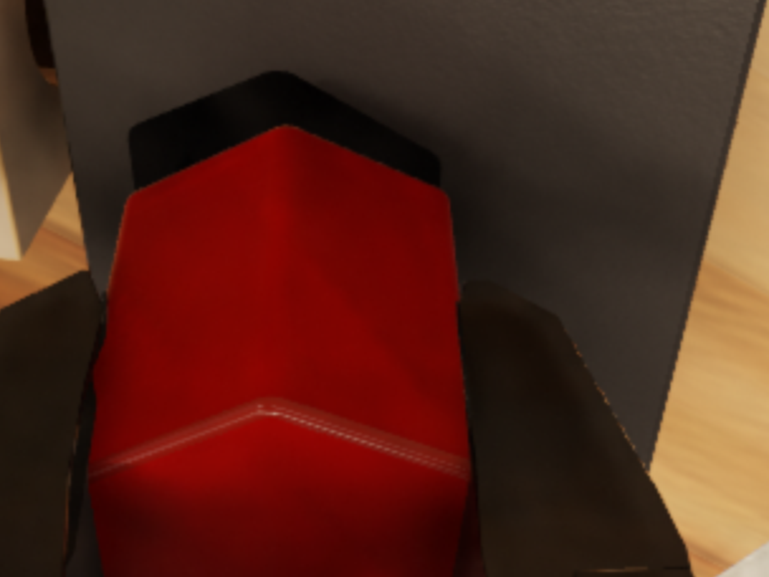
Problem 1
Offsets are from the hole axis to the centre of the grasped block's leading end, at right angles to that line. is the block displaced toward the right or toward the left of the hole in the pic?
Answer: toward the right
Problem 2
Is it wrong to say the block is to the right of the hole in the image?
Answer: No
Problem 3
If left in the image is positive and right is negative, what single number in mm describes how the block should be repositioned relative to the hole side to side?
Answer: +2.1 mm
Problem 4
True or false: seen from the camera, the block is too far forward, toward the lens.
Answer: True
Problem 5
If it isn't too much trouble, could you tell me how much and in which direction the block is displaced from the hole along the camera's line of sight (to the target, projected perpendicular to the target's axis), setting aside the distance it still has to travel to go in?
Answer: 1.2 mm toward the camera
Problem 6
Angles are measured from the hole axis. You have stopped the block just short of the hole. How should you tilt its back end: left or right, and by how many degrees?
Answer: Left, 10°
